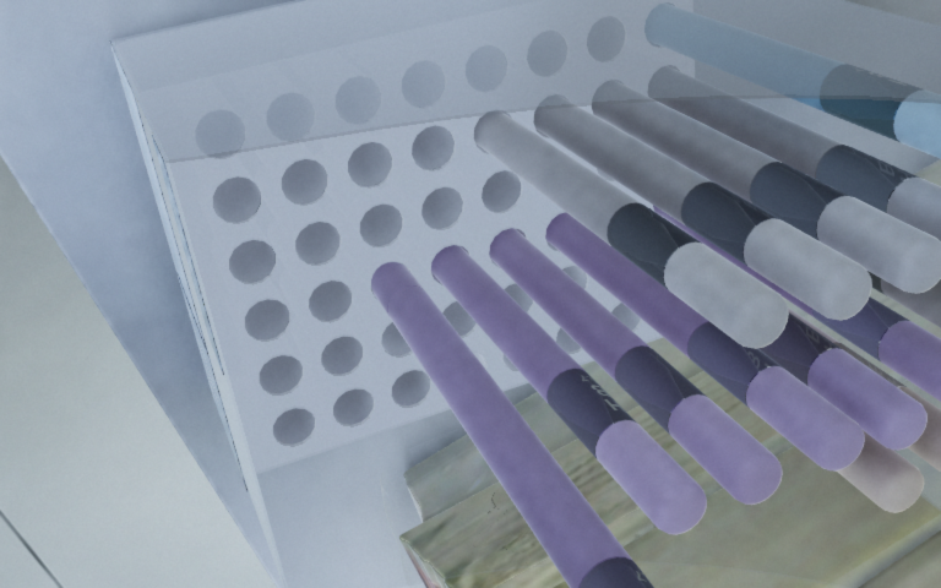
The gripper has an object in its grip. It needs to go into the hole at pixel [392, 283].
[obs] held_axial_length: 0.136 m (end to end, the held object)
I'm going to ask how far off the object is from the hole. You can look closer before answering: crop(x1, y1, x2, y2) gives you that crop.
crop(290, 160, 480, 350)
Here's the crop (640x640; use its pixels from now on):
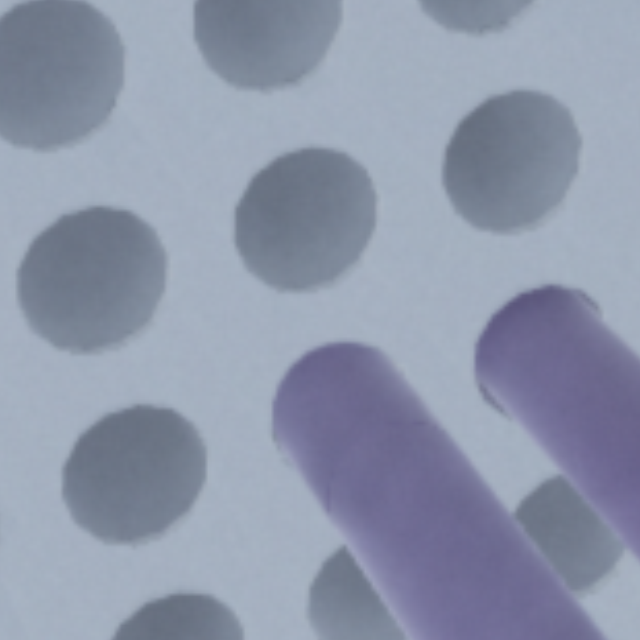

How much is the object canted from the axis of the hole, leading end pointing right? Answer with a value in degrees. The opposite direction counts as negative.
+1

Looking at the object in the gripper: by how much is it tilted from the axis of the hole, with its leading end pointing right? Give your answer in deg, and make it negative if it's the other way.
+1

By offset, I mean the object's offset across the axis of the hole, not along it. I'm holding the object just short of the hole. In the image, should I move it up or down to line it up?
down

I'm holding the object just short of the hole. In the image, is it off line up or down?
up

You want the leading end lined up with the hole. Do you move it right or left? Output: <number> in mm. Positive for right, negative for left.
+3.3

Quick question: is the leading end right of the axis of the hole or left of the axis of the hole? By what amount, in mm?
left, 3.3 mm

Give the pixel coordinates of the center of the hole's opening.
(344, 415)

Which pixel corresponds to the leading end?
(333, 398)

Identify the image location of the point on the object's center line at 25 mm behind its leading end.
(463, 579)

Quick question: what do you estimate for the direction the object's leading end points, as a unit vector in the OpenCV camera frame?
[-0.35, -0.41, 0.84]

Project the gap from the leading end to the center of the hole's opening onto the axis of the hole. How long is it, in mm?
8.7 mm

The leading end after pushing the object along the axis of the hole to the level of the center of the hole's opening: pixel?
(290, 344)

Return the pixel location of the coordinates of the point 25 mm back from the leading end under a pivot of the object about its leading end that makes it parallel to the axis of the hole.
(474, 577)

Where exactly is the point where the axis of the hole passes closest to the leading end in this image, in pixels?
(388, 471)

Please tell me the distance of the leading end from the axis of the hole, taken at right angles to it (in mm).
6.4 mm
